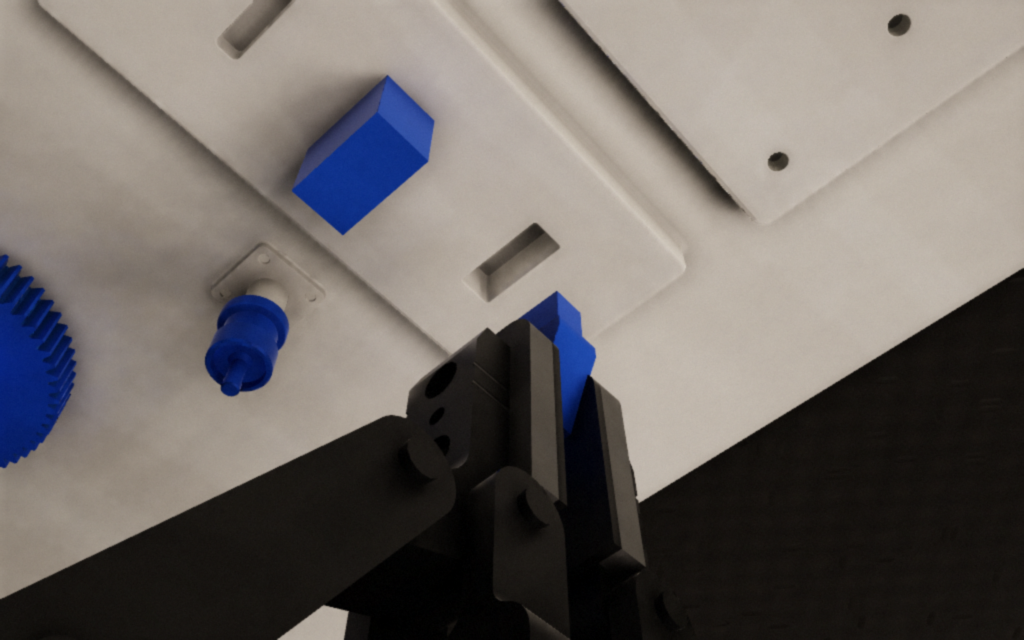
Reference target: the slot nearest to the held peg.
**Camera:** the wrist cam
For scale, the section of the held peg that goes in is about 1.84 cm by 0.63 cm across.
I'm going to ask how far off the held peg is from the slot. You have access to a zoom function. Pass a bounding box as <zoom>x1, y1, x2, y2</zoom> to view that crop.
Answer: <zoom>350, 140, 630, 420</zoom>
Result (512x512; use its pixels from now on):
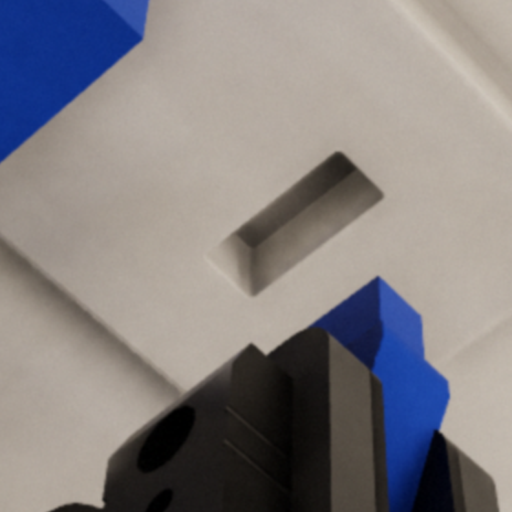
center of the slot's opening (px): [293, 226]
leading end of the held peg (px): [326, 349]
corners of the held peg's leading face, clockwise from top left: [233, 380], [378, 275], [422, 316], [277, 419]
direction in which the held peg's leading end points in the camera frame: [0.01, -0.58, 0.81]
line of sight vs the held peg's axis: 36°
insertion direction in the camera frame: [0.00, -0.57, 0.82]
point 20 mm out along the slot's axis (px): [293, 333]
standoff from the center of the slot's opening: 25.6 mm
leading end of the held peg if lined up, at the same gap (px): [293, 366]
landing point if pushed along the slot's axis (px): [323, 210]

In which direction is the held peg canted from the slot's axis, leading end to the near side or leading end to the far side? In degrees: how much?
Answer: 1° to the near side

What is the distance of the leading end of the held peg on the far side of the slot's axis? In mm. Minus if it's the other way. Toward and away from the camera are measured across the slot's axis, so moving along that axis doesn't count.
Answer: -2.0
